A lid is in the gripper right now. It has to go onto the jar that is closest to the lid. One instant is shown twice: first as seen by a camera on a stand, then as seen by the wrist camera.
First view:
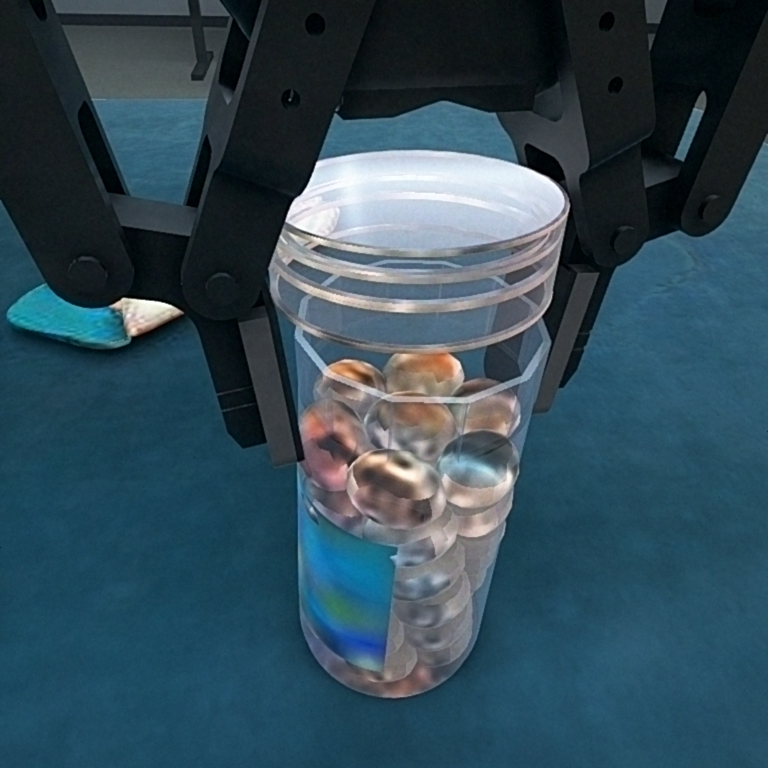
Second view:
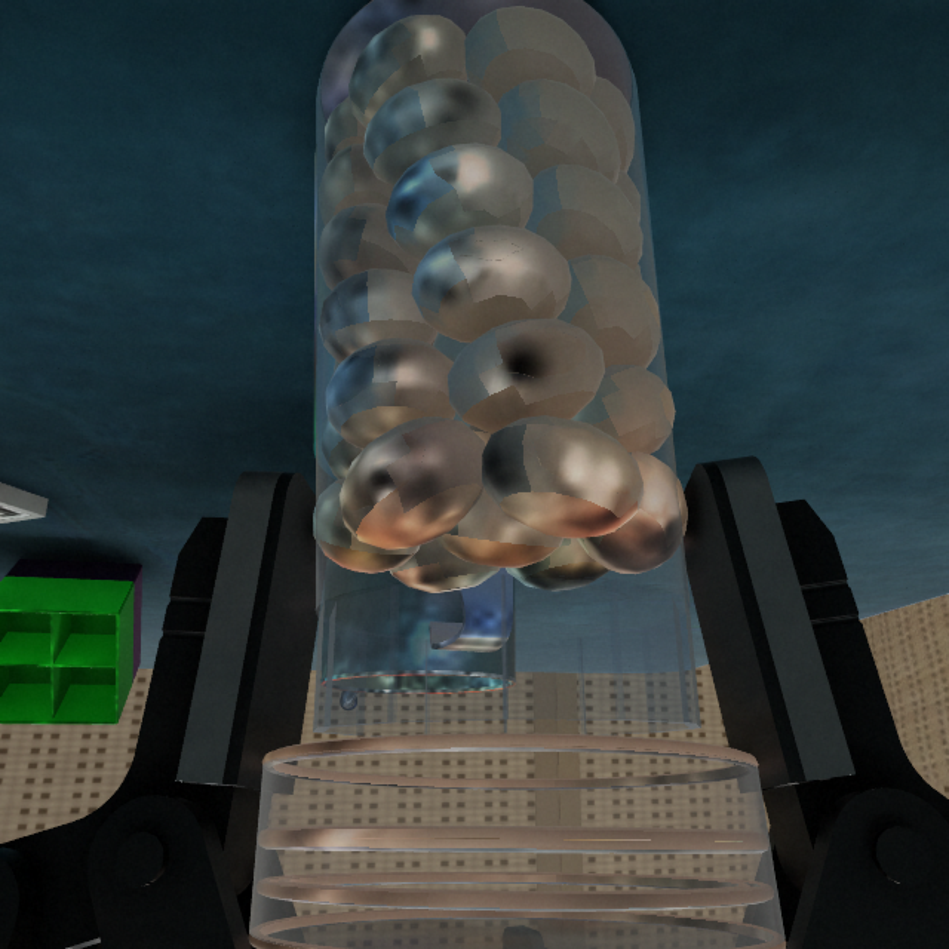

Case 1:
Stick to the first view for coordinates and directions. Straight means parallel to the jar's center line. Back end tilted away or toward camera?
away
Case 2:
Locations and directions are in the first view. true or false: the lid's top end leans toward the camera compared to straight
false
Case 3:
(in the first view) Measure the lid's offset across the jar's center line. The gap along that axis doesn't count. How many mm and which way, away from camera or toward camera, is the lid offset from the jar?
8.1 mm away from the camera.
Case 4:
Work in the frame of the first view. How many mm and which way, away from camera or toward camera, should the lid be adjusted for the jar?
8.1 mm toward the camera.
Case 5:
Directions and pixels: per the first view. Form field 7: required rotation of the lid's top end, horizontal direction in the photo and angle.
Right, 2°
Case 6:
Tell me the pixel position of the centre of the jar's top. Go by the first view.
(421, 320)
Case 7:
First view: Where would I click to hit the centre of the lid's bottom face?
(410, 280)
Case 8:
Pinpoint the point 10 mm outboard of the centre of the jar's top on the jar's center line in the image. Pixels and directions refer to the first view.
(425, 274)
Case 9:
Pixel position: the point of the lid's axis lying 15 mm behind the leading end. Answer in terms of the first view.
(412, 205)
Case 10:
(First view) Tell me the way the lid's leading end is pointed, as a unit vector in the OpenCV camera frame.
[0.00, 0.81, 0.59]
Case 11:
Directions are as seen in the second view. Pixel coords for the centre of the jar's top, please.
(505, 730)
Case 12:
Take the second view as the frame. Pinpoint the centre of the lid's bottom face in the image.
(507, 761)
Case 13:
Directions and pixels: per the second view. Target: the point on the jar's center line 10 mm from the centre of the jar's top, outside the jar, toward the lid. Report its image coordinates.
(507, 815)
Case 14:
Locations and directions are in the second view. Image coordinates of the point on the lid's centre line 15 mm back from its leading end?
(508, 908)
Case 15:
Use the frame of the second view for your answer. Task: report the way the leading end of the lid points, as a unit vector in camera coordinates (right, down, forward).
[0.01, -0.91, 0.41]
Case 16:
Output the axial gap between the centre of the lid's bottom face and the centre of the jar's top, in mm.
3.9 mm
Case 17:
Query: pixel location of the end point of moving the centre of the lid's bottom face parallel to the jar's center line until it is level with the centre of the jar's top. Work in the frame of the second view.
(506, 726)
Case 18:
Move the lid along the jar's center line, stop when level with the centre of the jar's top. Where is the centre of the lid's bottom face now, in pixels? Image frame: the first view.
(408, 296)
